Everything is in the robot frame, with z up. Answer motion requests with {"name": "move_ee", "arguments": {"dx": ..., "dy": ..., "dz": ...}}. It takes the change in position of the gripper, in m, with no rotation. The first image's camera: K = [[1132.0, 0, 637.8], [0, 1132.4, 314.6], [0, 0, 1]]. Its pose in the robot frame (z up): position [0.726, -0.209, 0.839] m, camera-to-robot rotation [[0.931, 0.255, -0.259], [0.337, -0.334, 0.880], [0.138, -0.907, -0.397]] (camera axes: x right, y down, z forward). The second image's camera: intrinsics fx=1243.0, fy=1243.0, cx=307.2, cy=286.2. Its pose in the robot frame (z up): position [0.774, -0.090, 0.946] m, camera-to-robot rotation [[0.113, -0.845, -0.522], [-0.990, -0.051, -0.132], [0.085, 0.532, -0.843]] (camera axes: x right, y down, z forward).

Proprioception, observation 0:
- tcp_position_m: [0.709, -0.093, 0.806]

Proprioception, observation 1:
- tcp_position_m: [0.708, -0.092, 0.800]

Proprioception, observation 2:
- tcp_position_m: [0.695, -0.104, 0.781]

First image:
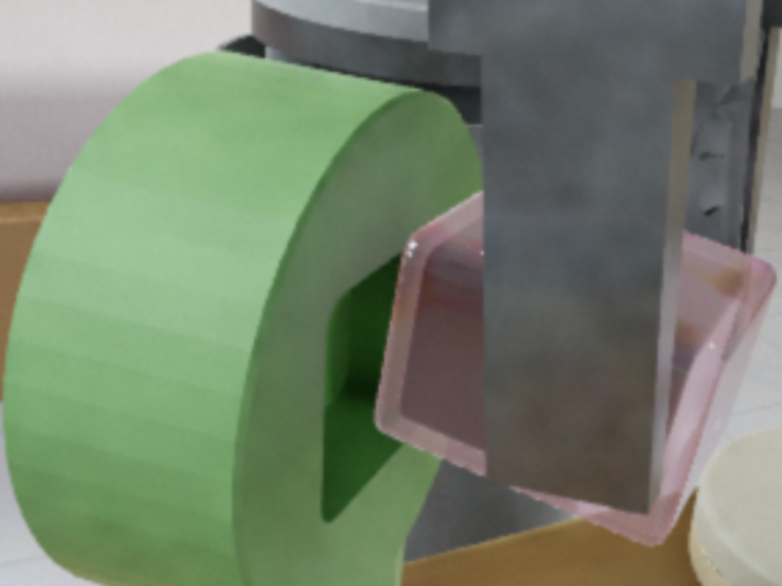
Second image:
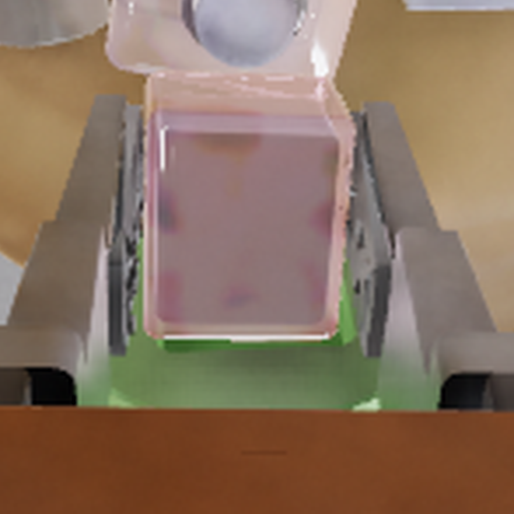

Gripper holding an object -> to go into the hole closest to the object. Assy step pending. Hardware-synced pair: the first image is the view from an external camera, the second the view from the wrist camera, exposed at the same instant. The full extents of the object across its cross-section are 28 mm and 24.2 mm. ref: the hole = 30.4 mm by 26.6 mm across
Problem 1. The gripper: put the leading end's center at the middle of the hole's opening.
{"name": "move_ee", "arguments": {"dx": -0.005, "dy": -0.003, "dz": -0.009}}

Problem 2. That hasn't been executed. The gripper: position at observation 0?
[0.709, -0.093, 0.806]
